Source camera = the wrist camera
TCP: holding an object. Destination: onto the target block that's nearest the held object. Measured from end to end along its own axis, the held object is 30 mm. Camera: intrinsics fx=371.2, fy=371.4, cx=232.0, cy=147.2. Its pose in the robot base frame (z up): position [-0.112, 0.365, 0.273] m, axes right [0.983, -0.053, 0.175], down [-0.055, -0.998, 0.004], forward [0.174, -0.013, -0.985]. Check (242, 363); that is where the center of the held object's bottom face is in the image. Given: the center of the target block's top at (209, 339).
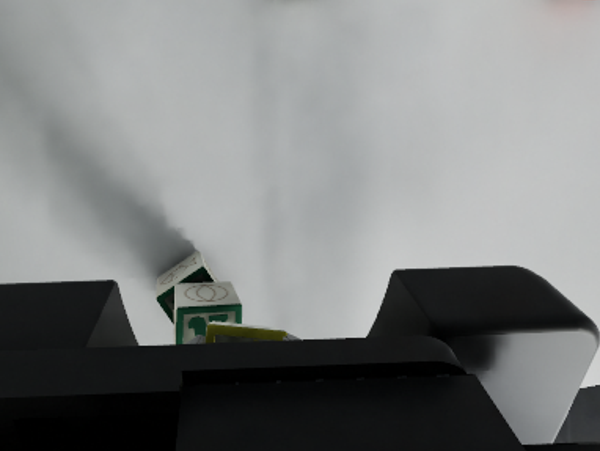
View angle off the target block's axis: 28.1 degrees
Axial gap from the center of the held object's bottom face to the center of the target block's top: 11.8 mm
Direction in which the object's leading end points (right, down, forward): [0.00, 0.40, 0.92]
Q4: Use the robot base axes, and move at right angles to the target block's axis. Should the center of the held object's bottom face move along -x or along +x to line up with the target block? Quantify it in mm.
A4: 12.2 mm -x
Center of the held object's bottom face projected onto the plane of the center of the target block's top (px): (236, 348)
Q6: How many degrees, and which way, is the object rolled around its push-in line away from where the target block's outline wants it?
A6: 6.0° clockwise.
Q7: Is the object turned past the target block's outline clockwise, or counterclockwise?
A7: clockwise
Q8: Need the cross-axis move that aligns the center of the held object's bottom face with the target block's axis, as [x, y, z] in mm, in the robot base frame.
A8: [-12.2, 5.9, 0.0]
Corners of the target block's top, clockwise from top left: (175, 307), (243, 303), (241, 369), (174, 375)
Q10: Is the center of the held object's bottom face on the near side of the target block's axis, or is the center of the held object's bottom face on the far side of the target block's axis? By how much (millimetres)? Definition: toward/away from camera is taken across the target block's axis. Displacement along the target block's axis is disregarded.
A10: 8.5 mm to the far side
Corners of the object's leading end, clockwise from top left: (210, 320), (278, 327), (275, 408), (202, 401)
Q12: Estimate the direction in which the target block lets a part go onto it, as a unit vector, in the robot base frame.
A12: [0.00, 0.00, -1.00]
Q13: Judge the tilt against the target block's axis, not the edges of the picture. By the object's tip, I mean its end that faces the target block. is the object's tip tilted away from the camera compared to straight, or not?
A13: yes
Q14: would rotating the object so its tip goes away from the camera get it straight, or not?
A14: no
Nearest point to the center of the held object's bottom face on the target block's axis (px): (212, 353)
